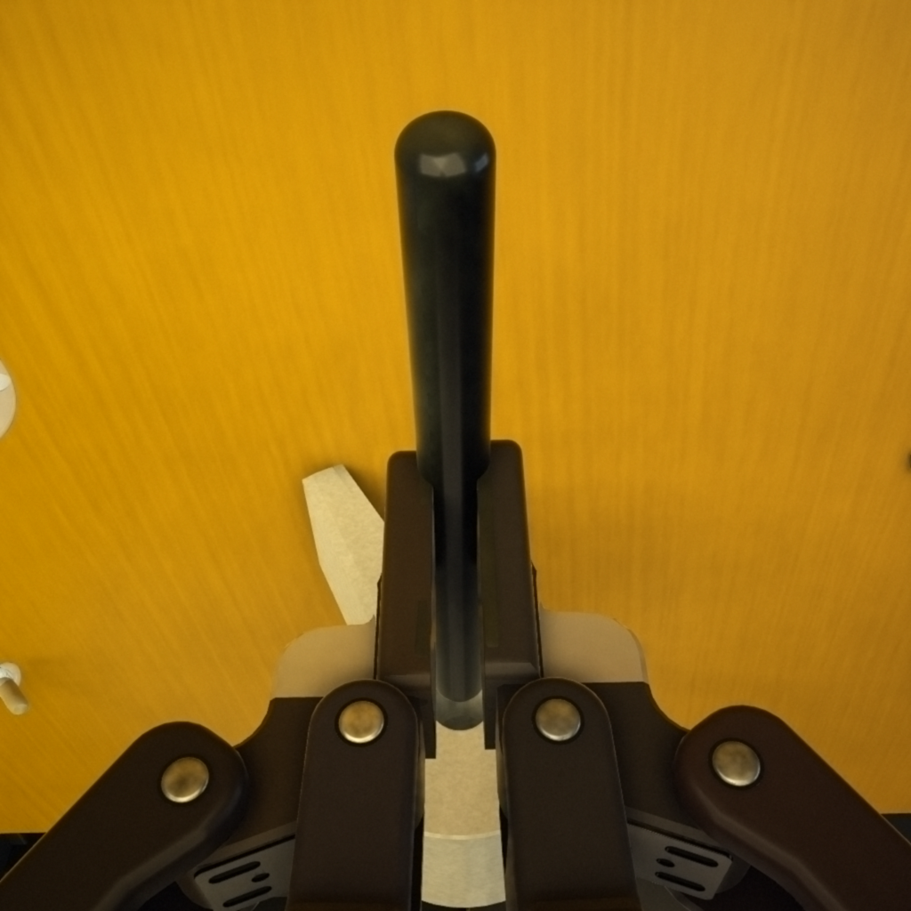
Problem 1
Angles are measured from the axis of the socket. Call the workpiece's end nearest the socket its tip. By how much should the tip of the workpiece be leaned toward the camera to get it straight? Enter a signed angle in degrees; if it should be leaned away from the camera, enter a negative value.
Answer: 6°

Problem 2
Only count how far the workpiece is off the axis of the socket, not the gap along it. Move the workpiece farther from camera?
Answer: Yes

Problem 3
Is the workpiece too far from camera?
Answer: No

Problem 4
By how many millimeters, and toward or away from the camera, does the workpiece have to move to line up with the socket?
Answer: 9 mm away from the camera.
